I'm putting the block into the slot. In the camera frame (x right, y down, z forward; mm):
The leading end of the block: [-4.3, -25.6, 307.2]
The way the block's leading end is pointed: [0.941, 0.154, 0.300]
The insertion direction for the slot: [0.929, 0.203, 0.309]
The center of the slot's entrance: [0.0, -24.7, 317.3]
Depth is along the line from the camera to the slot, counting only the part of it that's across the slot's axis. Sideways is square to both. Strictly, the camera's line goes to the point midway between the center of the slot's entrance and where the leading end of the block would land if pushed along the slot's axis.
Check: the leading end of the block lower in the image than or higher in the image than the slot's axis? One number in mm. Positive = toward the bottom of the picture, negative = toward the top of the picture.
-0.7
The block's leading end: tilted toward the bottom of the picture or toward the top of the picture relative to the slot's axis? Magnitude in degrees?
3 deg up
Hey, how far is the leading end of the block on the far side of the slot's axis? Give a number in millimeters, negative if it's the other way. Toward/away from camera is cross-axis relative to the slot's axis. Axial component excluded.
-8.2
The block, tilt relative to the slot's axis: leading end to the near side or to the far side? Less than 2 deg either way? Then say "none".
none
